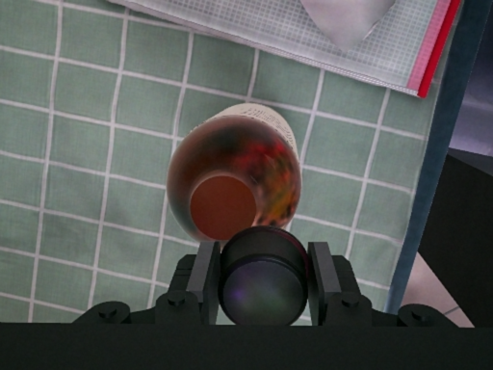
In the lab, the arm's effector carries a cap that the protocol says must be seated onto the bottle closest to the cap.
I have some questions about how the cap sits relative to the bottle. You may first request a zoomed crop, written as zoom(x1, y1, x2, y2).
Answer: zoom(110, 90, 390, 370)
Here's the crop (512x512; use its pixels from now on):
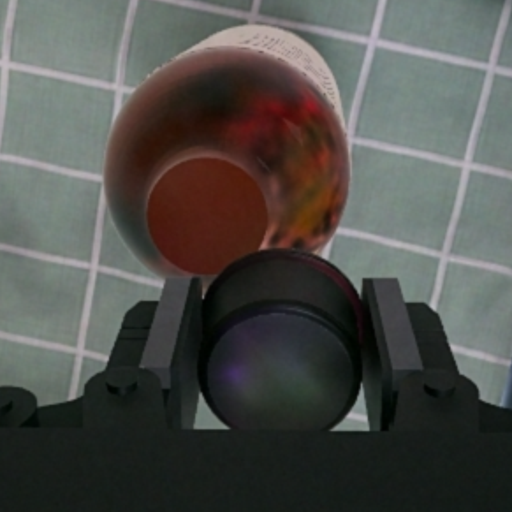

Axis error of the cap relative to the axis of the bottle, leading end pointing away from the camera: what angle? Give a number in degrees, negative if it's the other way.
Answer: -7

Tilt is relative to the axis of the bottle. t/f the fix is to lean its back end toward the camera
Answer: true

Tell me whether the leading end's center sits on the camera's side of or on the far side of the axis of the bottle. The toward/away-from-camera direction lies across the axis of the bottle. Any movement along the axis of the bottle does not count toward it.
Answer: Far side

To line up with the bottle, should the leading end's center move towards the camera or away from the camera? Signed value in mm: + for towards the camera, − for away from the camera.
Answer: 13.8

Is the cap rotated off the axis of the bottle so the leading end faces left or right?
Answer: Left

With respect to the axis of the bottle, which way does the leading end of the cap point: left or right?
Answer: Left
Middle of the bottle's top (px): x=207, y=217
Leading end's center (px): x=282, y=322
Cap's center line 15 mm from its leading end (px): x=280, y=361
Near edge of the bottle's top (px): x=220, y=158
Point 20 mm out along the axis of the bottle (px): x=195, y=243
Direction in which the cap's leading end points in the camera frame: [0.06, -0.33, 0.94]
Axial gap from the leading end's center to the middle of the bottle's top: 13.9 mm
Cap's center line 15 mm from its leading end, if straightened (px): x=279, y=352
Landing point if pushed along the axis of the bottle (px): x=284, y=299
